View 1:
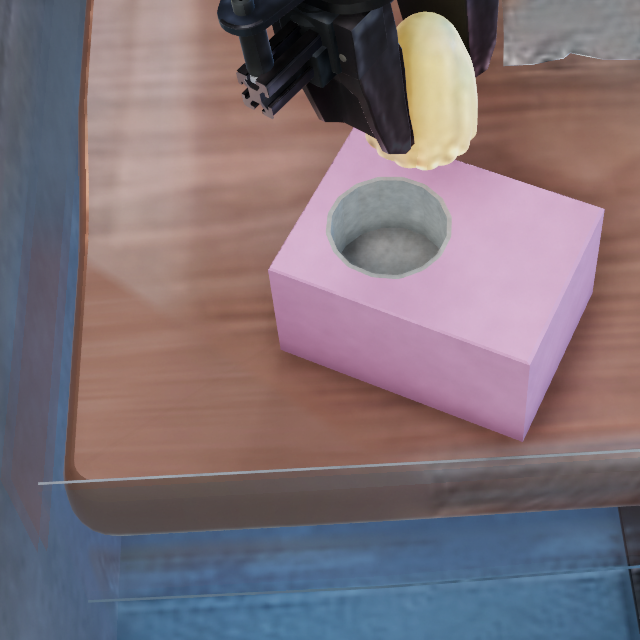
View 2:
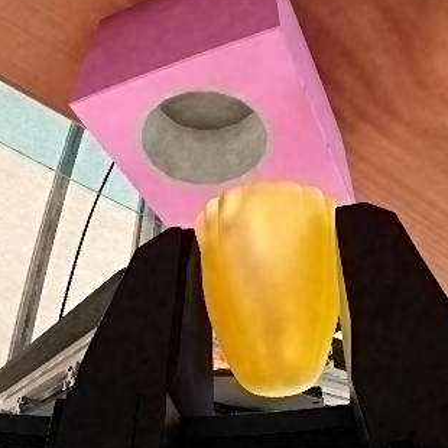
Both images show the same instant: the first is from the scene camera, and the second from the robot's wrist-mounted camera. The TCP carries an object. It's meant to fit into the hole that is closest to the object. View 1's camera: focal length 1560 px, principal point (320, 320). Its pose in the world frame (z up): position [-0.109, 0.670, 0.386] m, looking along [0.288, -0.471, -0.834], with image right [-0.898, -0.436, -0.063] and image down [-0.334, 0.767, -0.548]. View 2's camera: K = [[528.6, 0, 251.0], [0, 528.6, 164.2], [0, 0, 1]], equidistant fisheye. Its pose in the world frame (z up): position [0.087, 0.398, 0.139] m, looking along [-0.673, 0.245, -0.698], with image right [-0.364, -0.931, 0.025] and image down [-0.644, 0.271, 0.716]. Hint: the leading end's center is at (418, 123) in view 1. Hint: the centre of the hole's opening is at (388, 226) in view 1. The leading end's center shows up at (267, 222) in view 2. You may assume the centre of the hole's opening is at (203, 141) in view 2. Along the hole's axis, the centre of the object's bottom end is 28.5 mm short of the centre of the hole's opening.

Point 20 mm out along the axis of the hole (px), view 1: (386, 181)
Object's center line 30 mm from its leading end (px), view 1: (426, 48)
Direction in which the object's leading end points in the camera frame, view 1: [-0.01, 0.50, 0.86]
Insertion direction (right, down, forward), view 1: [0.06, 0.55, 0.83]
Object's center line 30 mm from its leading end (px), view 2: (276, 357)
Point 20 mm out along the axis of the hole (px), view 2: (200, 202)
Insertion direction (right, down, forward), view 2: [-0.03, -0.72, 0.70]
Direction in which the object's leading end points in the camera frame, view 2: [-0.04, -0.77, 0.63]
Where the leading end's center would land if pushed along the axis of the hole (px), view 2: (262, 131)
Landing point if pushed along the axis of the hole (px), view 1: (419, 190)

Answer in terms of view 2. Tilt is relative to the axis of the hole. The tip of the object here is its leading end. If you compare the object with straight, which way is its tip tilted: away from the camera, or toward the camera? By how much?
Toward the camera, 5 degrees

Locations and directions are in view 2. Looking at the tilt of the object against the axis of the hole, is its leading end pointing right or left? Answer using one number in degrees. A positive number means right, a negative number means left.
-1

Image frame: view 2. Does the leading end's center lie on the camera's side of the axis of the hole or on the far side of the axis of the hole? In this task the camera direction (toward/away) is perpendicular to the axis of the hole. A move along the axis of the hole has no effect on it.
Camera's side

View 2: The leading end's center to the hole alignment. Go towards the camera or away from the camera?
Away

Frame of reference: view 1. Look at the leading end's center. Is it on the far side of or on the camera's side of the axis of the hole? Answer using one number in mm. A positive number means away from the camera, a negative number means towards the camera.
12

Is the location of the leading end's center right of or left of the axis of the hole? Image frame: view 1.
Right
